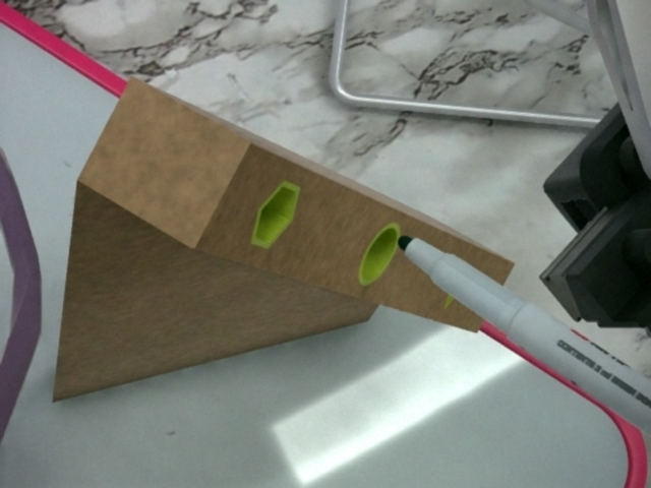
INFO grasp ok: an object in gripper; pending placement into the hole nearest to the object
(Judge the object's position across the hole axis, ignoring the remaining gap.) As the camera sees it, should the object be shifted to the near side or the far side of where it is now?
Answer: the far side
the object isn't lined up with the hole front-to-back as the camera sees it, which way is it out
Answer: forward, toward the camera
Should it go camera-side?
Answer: No.
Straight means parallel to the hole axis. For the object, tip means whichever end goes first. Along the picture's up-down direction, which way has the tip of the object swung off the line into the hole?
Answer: Upward
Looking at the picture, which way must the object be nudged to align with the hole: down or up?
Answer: Down
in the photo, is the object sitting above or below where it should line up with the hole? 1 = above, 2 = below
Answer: 1
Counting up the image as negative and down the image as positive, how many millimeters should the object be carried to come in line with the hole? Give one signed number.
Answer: +5.3 mm
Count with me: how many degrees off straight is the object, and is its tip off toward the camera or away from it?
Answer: 3 degrees, away from the camera.
